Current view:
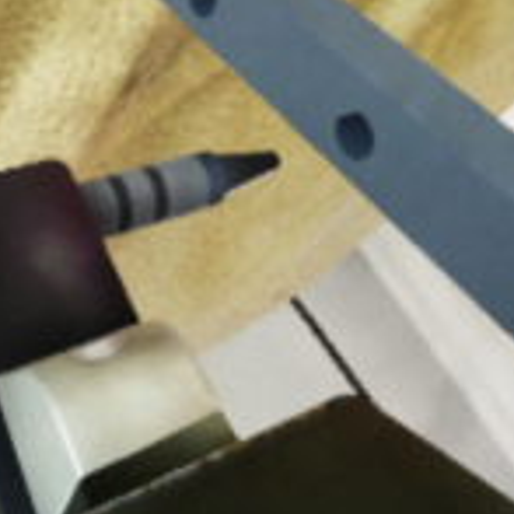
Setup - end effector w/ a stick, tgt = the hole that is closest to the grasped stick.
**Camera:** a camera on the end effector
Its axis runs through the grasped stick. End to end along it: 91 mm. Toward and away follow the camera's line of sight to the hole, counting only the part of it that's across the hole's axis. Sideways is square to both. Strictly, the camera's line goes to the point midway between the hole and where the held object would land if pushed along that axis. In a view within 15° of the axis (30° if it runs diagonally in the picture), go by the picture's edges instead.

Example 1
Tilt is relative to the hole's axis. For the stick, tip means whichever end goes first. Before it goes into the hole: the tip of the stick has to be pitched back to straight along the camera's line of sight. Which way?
Away from the lens
